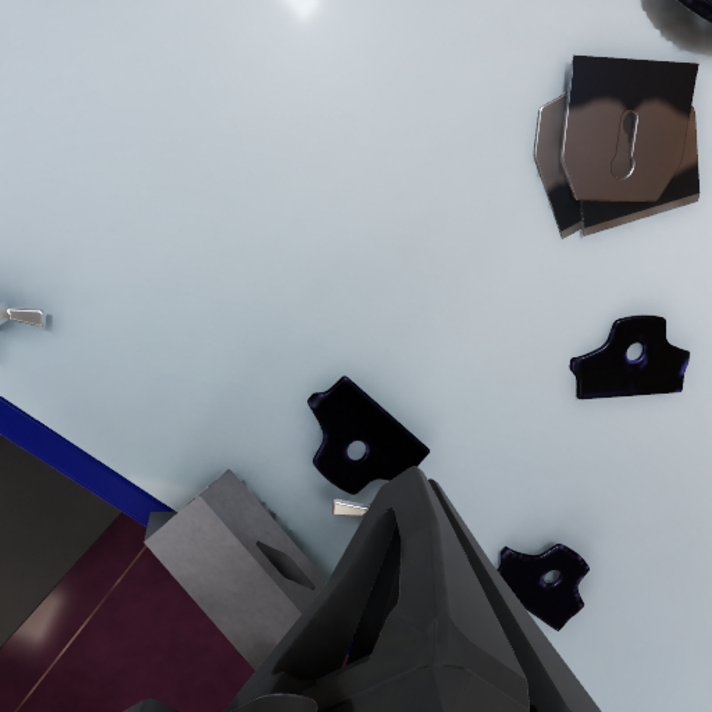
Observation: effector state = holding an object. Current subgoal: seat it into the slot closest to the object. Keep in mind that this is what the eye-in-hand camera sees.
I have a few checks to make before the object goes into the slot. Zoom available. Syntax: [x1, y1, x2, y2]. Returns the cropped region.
[210, 470, 400, 660]
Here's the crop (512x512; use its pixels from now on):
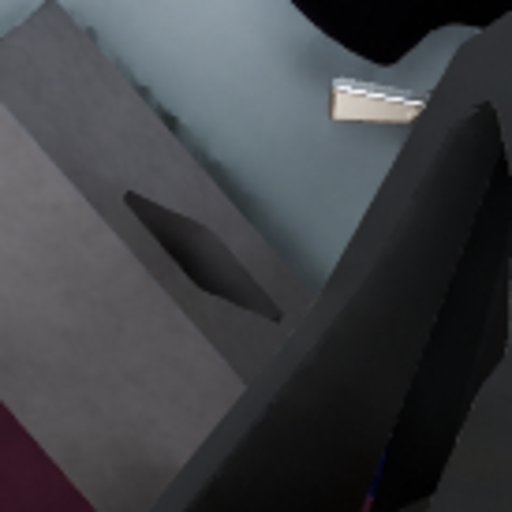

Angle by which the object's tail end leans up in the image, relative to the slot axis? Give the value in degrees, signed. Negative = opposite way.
-1

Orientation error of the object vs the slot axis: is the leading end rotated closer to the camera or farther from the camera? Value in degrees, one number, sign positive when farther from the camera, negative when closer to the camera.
5

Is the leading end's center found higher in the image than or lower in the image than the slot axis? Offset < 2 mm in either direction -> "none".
Lower
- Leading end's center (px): (391, 164)
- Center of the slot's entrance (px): (204, 257)
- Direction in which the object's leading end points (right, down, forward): [-0.68, 0.59, 0.42]
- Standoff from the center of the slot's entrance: 27.6 mm
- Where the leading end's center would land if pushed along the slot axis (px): (222, 287)
